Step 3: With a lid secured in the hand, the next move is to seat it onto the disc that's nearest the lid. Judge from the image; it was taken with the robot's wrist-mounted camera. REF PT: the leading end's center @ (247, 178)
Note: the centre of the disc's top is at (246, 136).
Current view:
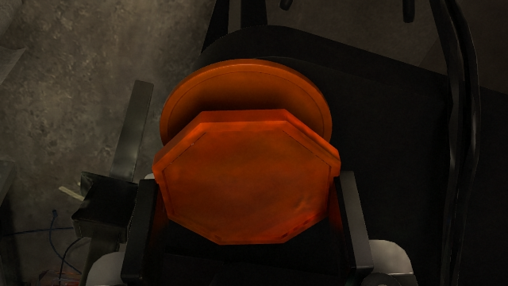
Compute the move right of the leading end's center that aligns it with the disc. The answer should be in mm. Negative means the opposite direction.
-0.4
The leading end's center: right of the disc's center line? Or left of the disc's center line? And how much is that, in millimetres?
right, 0.4 mm
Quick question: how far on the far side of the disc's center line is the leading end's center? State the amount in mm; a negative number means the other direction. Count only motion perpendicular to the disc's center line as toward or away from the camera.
4.3
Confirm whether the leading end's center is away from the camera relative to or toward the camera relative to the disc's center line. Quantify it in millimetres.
away, 4.3 mm
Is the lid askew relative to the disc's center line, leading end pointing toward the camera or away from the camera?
away
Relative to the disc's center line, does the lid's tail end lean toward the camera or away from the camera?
toward
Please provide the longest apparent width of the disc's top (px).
173 px
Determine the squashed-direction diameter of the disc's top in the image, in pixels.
126 px
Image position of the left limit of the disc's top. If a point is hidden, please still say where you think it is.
(159, 138)
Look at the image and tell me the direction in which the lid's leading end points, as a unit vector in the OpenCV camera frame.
[-0.02, -0.67, 0.75]
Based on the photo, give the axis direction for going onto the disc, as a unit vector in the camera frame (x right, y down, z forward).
[-0.03, -0.71, 0.71]
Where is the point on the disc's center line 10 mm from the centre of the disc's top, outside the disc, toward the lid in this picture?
(246, 155)
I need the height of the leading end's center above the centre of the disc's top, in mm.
17.4 mm
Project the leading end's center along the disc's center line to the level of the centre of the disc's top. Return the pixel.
(247, 144)
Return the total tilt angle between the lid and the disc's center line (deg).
3.2°
